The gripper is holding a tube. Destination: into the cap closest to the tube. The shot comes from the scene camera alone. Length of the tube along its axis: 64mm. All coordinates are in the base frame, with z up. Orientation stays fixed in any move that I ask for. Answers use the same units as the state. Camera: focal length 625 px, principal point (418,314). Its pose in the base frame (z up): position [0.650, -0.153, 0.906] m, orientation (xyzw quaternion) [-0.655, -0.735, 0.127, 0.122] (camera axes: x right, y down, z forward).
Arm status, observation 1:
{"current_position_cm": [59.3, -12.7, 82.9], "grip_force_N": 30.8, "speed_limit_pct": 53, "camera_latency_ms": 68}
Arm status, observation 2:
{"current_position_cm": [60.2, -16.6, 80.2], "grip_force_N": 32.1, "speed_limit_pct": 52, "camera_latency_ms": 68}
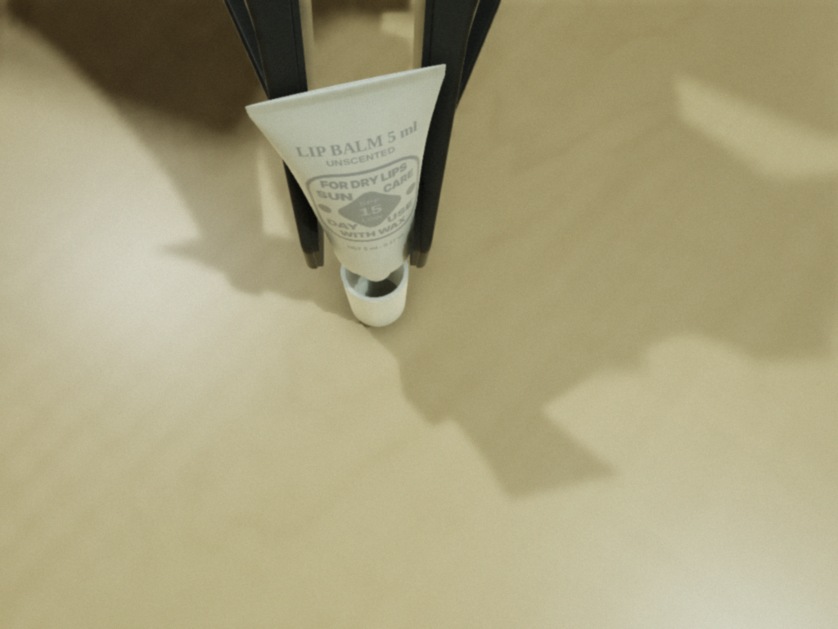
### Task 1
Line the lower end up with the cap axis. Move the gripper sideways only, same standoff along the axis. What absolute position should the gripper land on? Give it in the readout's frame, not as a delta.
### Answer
[60.2, -16.6, 80.2]
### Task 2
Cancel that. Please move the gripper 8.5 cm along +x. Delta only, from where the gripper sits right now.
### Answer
[8.5, 0.0, 0.0]
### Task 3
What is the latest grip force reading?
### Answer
32.1 N
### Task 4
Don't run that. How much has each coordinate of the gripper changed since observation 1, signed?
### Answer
[0.9, -3.9, -2.7]
